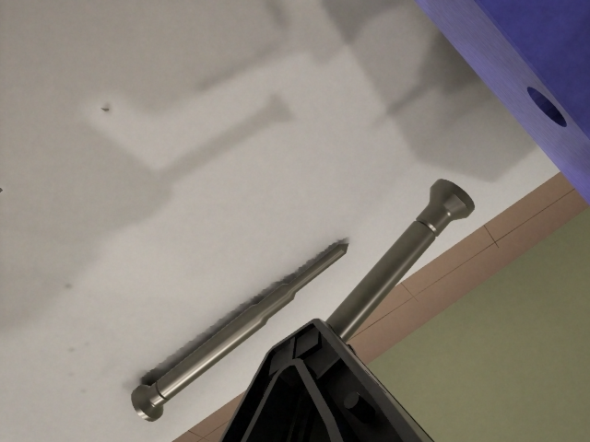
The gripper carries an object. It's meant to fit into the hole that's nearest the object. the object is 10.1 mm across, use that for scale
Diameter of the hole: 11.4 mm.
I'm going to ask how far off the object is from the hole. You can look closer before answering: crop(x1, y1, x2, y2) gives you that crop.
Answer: crop(230, 0, 590, 360)
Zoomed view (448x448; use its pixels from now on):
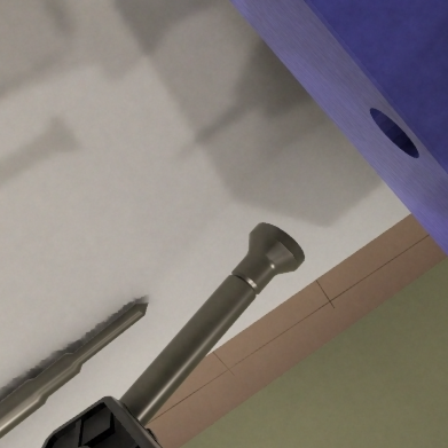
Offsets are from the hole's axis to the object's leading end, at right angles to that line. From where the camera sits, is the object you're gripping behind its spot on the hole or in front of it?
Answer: In front
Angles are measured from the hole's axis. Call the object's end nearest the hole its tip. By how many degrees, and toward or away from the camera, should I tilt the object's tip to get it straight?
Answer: 23.9 degrees, toward the camera.
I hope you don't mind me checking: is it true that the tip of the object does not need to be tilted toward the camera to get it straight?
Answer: No
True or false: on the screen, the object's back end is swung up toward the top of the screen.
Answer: False
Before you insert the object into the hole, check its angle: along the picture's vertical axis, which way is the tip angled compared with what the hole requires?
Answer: Up
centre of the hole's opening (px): (393, 133)
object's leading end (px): (281, 241)
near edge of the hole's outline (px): (400, 127)
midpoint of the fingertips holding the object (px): (104, 439)
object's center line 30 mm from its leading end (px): (169, 369)
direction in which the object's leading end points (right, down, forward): [0.67, -0.72, 0.16]
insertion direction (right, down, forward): [0.71, -0.65, -0.27]
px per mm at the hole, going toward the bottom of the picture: 6.0
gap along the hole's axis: 25.3 mm
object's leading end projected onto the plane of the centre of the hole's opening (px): (404, 138)
